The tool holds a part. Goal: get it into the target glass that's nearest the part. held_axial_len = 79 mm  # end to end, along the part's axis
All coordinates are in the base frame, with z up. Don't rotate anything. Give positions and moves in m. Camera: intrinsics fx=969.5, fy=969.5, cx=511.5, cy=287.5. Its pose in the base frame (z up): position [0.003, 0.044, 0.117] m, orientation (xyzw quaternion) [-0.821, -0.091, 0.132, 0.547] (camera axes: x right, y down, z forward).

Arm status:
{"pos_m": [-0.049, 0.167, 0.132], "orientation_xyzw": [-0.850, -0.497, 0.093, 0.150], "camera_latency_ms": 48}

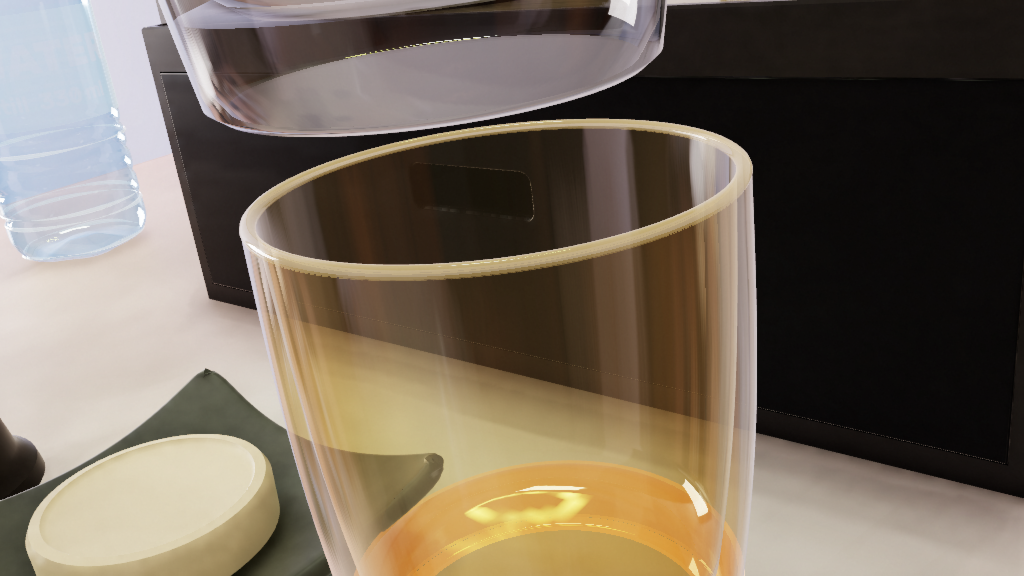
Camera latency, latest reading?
48 ms
